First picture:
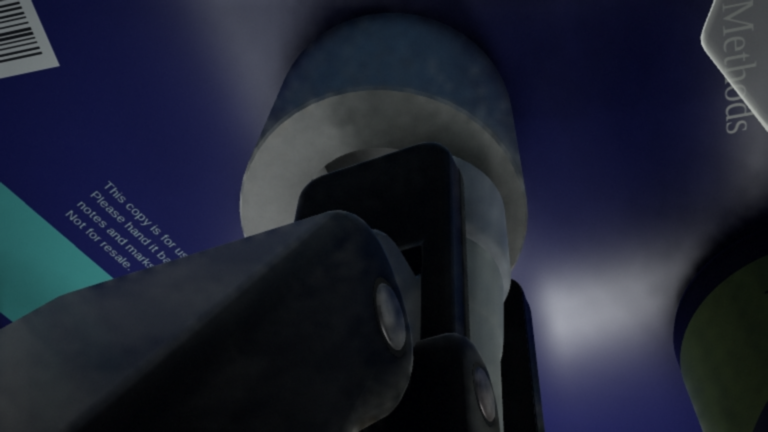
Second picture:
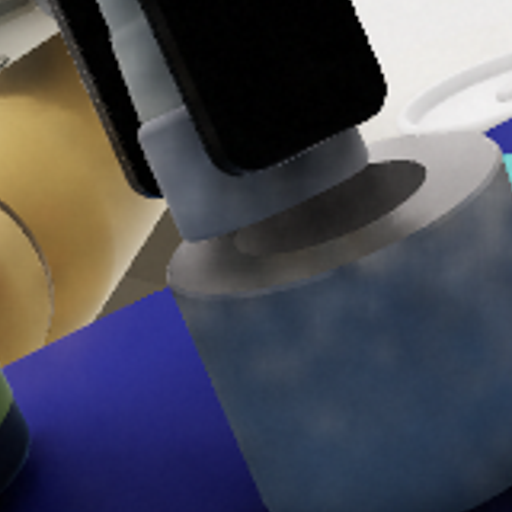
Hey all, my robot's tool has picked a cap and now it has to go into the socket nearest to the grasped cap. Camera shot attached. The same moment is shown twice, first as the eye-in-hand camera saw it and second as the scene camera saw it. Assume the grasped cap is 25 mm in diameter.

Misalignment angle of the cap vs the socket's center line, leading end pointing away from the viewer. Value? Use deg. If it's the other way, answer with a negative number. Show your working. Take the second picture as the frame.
If it were straight, the cap would be seen about 74° from end-on
It's seen about 84° from end-on
Its rear end leans 84 - 74 = 10° away from the viewer, so its leading end points toward the viewer
Answer: -10
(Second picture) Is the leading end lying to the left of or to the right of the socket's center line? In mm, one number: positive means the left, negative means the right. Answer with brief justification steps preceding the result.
Leading end at (277,200), socket at (329,205)
Gap along the axis ≈ 4.4 mm
Pushed straight in, it lands at (290,232)
Its miss has a component of 46.3 px to the left
Scale that way ≈ 8.01 px/mm
Offset = 46.3 / 8.01 = 5.8 mm
Answer: 5.8
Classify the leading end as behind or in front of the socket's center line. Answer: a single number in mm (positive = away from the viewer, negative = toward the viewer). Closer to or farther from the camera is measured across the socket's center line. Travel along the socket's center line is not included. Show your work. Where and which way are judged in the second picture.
The second picture: leading end at (277,200), socket at (329,205)
The first picture: leading end at (420,216), socket at (382,222)
Let g be the gap along the axis, d the offset away from the second picture's camera, and s the offset to the right in the second picture
s ≈ -5.8 mm
In the second picture it looks 2.9 mm out along the axis: 0.96 g + 0.29 d + 0.01 s = 2.9
In the first picture it looks -1.6 mm out along the axis: 0.52 g + 0.85 d + 0.04 s = -1.6
Solving: g = 4.4 mm, d = -4.3 mm
Answer: -4.3
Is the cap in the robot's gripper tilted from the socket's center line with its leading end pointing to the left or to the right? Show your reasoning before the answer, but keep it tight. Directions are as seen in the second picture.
Leading end at (277,200)
10 mm back along its center line: (244,125)
If it were straight, that would be at (247,126)
The difference has a component of 2.4 px to the left
At about 8.27 px/mm, that's 2.4 / 8.27 = 0.3 mm
Its rear end leans asin(0.3 / 10) = 2° that way, so its leading end points to the right
Answer: Right
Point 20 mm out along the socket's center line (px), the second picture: (271,59)
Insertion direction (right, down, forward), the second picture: [0.41, 0.90, 0.18]
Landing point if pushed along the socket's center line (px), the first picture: (421,201)
